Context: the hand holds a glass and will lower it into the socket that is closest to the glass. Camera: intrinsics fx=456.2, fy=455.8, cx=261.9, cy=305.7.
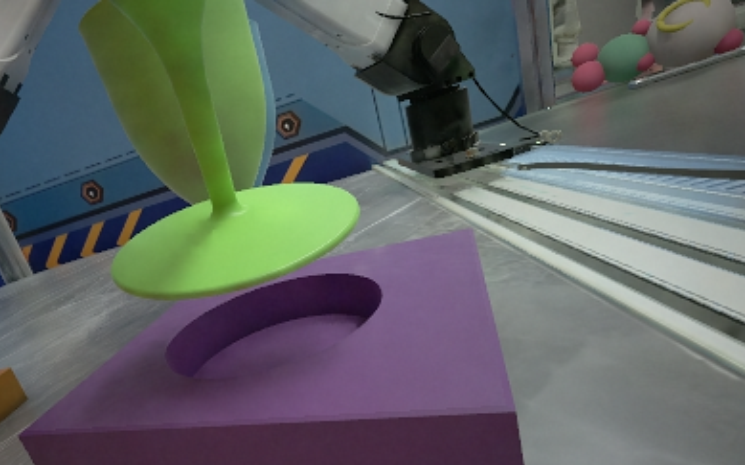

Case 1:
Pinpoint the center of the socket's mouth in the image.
[270, 317]

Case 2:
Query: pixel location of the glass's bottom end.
[233, 234]

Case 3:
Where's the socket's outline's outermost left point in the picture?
[165, 352]

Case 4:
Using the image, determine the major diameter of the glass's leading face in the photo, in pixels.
256 px

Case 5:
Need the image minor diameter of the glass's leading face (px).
91 px

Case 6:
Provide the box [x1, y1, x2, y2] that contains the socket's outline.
[164, 273, 381, 378]

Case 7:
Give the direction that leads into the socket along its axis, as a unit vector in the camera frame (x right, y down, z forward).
[0.30, 0.90, 0.32]

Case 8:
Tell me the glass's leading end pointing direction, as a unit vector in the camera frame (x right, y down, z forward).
[0.23, 0.84, 0.49]

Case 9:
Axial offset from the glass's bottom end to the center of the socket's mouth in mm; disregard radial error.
32.4 mm

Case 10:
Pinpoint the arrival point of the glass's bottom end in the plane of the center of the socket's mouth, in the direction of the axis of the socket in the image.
[266, 329]

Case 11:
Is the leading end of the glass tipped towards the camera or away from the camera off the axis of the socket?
away

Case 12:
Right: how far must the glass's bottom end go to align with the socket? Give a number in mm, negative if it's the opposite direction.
2.6

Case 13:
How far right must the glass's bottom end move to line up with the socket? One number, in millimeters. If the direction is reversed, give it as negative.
2.6

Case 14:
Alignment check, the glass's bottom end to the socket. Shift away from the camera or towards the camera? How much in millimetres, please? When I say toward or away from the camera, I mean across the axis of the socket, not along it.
away, 9.3 mm

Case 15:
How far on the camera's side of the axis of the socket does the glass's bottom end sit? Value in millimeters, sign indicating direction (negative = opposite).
9.3

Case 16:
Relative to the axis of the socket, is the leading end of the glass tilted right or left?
left

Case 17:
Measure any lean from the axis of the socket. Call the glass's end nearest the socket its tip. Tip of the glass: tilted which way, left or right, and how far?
3° to the left
